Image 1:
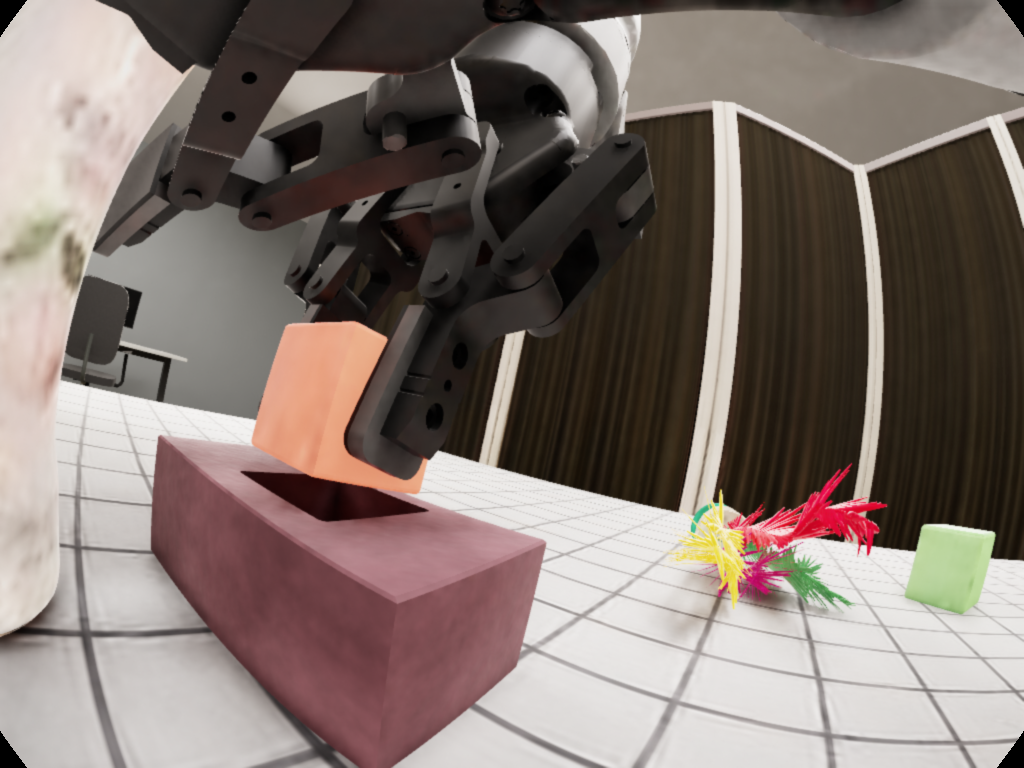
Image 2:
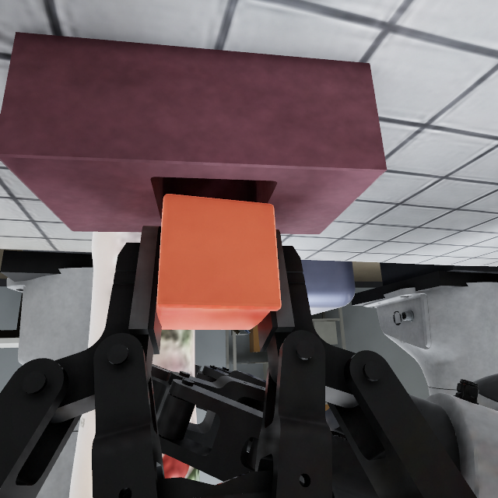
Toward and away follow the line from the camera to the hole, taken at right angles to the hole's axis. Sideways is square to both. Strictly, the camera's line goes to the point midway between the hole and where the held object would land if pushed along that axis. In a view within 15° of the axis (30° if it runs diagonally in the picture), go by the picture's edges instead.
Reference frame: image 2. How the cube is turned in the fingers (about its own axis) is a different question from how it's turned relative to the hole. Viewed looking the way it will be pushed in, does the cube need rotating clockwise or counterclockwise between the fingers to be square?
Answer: counterclockwise

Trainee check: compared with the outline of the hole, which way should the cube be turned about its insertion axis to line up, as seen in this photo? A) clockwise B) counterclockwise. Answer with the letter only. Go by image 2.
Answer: B

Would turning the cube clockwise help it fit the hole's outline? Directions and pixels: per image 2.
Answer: No.

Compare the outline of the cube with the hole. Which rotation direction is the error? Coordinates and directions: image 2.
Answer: Clockwise

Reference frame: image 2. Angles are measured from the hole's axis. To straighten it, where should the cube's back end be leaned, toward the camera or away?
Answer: It should be leaned away from the camera.

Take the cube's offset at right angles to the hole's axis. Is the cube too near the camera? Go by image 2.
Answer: No
